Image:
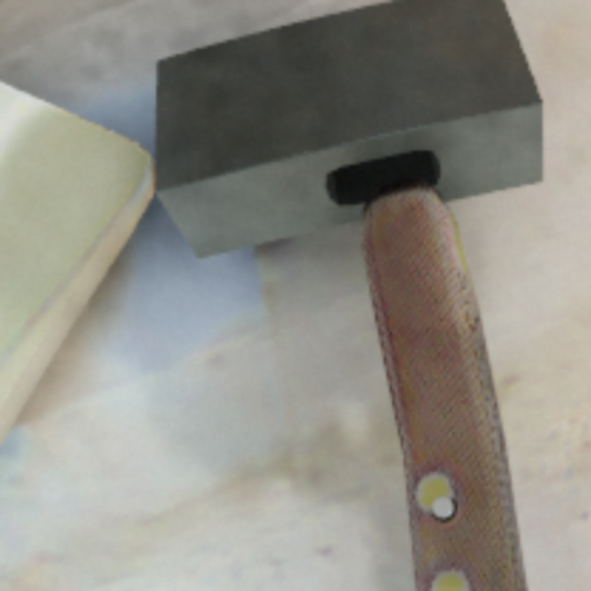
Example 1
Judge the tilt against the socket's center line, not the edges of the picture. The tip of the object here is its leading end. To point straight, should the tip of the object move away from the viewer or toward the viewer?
away
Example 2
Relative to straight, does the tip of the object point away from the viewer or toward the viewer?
toward
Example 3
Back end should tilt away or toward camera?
toward
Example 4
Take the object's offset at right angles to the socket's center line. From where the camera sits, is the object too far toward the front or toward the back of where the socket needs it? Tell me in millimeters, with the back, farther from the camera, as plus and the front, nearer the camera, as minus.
+2 mm
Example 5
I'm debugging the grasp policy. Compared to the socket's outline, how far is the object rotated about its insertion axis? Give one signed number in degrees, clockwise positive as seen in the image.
-12°
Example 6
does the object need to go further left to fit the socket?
yes
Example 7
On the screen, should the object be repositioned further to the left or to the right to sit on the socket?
It should be repositioned further to the left.
